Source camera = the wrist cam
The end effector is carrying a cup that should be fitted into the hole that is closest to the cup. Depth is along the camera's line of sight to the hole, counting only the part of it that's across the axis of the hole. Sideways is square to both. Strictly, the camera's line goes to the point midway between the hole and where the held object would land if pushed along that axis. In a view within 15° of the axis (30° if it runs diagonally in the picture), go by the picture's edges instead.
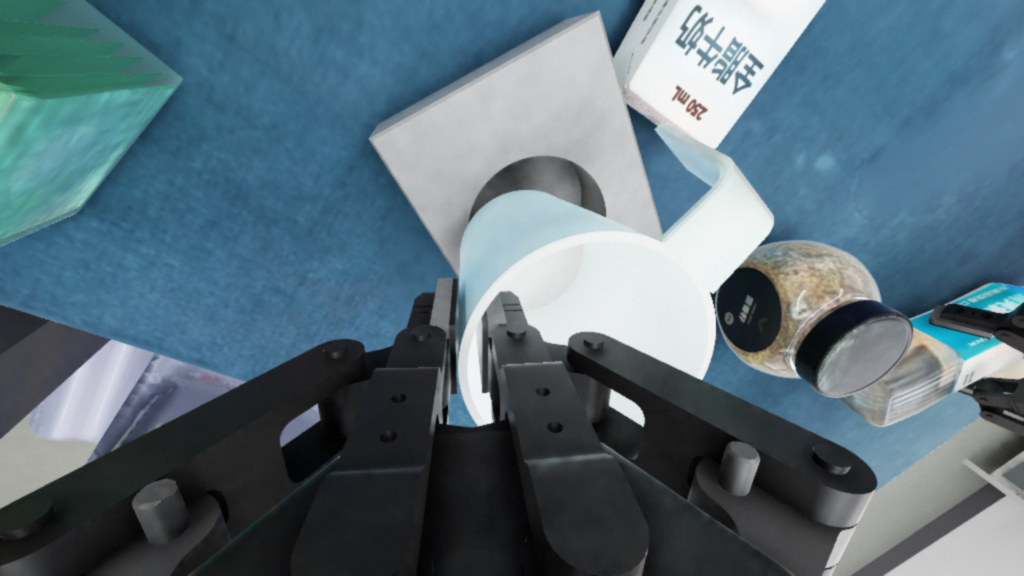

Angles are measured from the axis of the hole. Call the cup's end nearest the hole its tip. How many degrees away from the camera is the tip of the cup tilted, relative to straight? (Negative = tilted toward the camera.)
6°

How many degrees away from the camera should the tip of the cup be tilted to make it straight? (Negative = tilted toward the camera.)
-6°

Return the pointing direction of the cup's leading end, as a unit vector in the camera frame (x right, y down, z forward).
[-0.17, -0.38, 0.91]

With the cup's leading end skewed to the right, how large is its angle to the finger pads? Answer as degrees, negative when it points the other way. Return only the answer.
-3

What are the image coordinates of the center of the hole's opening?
(539,228)

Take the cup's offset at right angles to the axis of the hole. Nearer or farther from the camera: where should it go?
nearer

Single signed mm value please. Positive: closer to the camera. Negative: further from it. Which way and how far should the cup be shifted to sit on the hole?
5

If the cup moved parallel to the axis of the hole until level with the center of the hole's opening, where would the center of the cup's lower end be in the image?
(521,249)

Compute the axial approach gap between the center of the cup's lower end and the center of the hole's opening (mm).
6

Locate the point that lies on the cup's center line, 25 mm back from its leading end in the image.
(534,271)

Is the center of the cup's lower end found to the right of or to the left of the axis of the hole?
left

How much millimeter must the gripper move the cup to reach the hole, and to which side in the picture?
14 mm to the right

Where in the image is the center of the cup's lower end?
(524,254)

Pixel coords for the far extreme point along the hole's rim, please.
(568,279)
